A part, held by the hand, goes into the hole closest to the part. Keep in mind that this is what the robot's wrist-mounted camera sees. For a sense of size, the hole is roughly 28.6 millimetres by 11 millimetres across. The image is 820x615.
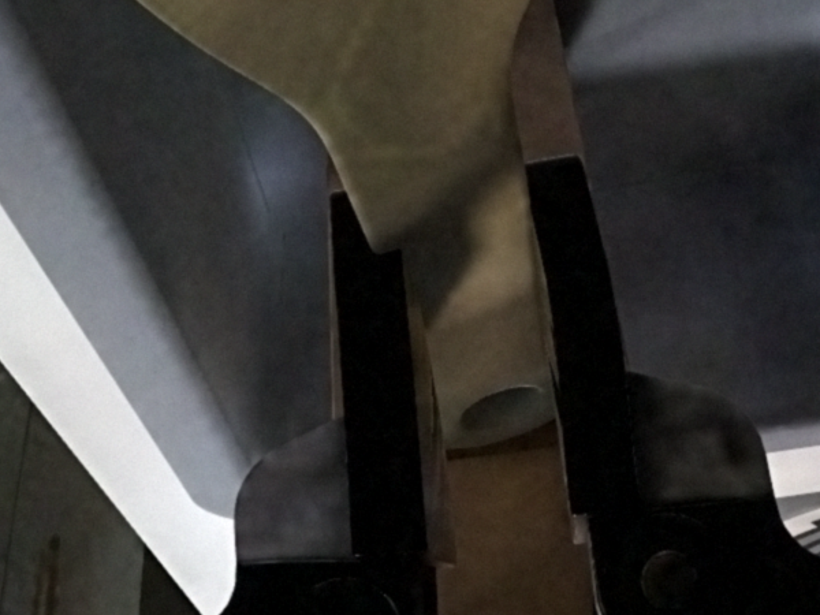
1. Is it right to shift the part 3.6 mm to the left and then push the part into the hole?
Not yet. Tilt the part's back end 3° to the right and 6° away from the viewer, pivoting on its leading end. Roll it 10° clockwise, as seen from its back end. Then make that move, and slide it straight in.
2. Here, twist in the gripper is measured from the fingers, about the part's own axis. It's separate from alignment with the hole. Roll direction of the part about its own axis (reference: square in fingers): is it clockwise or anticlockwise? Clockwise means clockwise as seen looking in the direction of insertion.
anticlockwise
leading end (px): (502, 409)
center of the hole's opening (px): (481, 423)
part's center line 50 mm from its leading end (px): (466, 273)
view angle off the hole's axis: 25°
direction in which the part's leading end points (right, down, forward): [0.12, 0.56, 0.82]
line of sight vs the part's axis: 19°
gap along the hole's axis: 4.0 mm
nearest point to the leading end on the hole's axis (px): (479, 412)
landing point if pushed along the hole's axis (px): (504, 420)
